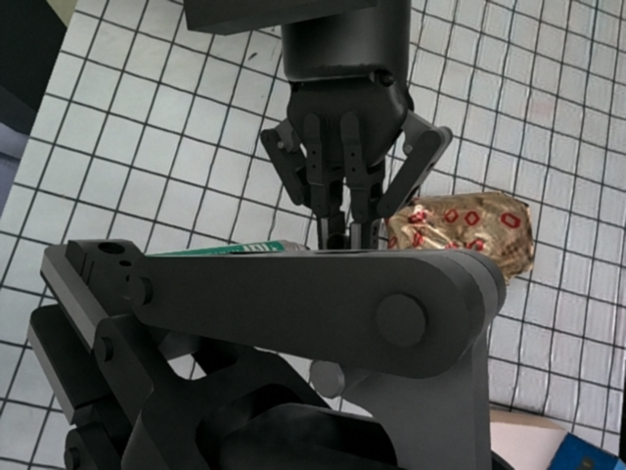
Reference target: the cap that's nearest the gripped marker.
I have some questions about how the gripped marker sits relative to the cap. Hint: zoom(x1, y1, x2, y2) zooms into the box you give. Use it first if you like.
zoom(280, 190, 380, 290)
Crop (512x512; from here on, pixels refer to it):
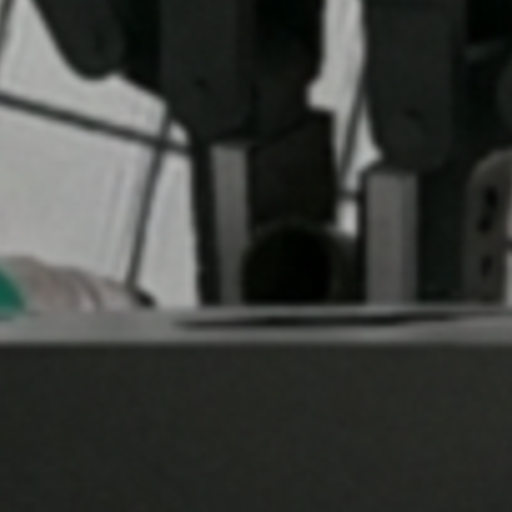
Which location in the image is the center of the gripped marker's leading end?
[153, 304]
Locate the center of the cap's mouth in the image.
[288, 275]
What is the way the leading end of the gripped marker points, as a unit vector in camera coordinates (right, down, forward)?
[0.51, -0.05, 0.86]
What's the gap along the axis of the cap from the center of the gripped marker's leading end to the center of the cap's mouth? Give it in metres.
0.0271 m
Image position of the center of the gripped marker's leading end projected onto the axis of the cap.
[182, 251]
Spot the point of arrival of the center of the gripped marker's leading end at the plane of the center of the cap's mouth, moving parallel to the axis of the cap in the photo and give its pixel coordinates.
[262, 323]
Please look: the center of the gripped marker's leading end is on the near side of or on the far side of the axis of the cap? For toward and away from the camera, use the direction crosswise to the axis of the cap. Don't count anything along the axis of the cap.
Far side
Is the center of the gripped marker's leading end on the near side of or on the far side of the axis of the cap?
Far side
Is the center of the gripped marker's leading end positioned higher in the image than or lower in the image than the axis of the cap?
Lower
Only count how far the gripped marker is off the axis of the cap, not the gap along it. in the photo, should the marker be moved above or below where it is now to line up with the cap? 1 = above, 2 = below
1
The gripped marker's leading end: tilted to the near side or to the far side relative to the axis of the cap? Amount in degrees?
Hard to tell from this view: somewhere between 34 deg to the near side and 15 deg to the far side. A closer look or another angle would help.
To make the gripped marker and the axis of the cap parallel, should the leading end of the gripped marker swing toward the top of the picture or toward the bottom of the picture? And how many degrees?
Unclear from this view: probably between 1 deg down and 50 deg down. I'd look again from closer, or from another side.
